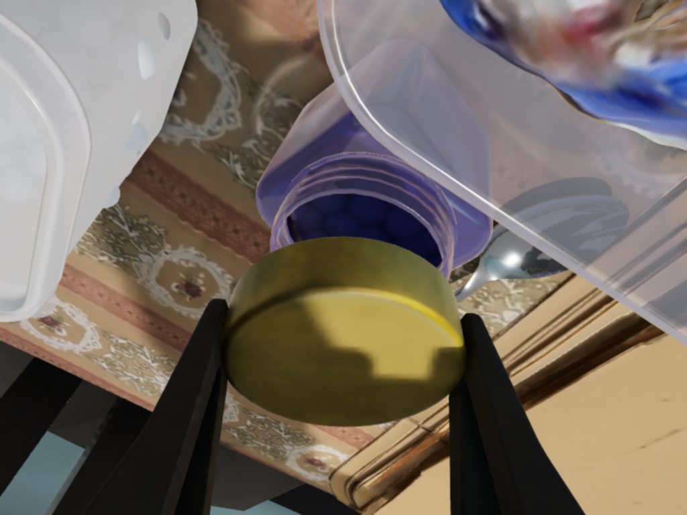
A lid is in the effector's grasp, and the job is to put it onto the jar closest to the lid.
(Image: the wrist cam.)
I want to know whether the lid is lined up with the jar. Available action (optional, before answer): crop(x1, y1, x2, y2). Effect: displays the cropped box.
crop(180, 110, 520, 450)
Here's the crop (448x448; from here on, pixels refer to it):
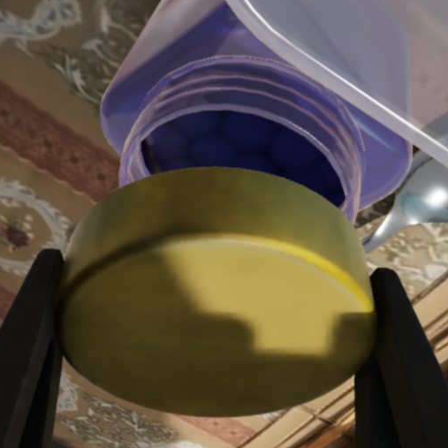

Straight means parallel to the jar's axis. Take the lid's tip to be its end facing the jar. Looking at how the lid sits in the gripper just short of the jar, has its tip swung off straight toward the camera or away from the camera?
Its tip has swung 2° toward the camera.

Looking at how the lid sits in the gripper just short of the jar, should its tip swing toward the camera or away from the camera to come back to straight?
Its tip should swing 2° away from the camera.

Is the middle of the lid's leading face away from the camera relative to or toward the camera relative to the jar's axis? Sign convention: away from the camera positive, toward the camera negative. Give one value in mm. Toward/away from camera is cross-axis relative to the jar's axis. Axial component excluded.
-0.3

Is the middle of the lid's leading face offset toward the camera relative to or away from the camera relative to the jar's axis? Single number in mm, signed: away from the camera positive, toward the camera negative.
-0.3
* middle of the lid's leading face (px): (215, 275)
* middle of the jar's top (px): (233, 205)
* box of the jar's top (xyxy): [118, 104, 353, 286]
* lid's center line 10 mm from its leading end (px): (214, 318)
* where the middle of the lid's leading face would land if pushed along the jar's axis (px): (235, 204)
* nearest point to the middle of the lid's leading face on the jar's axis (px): (213, 275)
